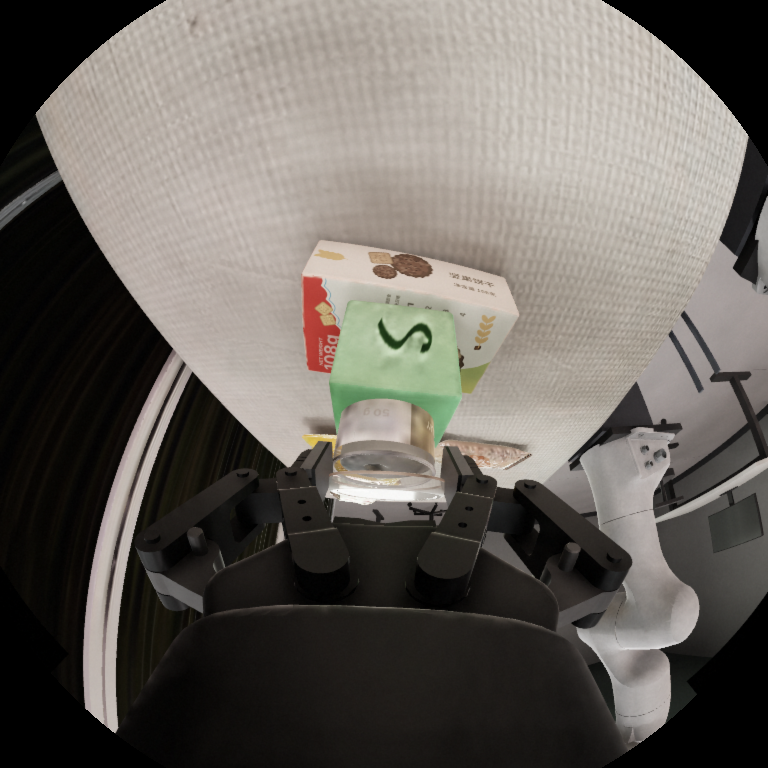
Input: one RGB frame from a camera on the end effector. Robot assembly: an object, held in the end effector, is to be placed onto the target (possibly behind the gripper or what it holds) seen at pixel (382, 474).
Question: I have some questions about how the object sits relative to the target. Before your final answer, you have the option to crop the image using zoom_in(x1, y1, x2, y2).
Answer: zoom_in(270, 360, 490, 580)
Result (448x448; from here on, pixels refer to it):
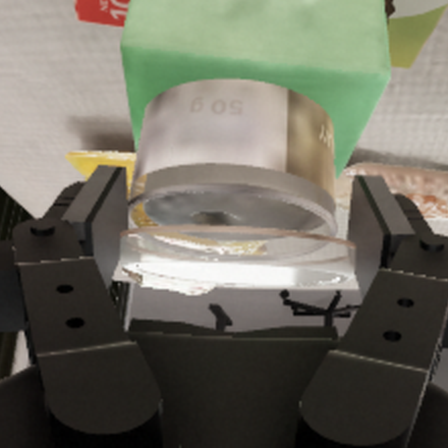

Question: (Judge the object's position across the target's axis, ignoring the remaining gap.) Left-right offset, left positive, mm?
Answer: -2.7 mm

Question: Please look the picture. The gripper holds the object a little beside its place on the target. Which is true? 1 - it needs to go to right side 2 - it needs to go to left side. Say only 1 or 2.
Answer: 2

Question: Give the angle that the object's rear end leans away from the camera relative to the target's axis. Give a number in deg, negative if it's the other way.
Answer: 9.1

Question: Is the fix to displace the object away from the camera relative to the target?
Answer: Yes

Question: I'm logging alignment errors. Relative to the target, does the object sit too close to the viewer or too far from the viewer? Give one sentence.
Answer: It sits too close to the viewer.

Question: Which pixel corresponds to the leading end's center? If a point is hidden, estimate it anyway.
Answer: (238, 247)

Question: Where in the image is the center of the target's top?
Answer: (229, 232)

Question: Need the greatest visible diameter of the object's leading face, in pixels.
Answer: 242

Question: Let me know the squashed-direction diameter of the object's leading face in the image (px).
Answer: 36

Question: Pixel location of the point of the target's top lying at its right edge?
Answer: (337, 238)

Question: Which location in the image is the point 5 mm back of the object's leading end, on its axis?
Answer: (237, 265)

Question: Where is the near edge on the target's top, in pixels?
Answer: (231, 190)

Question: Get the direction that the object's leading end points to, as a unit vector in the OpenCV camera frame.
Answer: [0.06, -0.89, 0.45]

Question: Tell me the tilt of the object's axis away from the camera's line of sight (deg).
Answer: 81.6

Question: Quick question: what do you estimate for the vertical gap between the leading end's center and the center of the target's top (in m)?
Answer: 0.0060

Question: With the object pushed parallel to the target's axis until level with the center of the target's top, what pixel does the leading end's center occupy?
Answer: (240, 226)

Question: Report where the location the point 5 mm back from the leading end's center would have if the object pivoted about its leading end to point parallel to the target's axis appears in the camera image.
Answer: (237, 265)
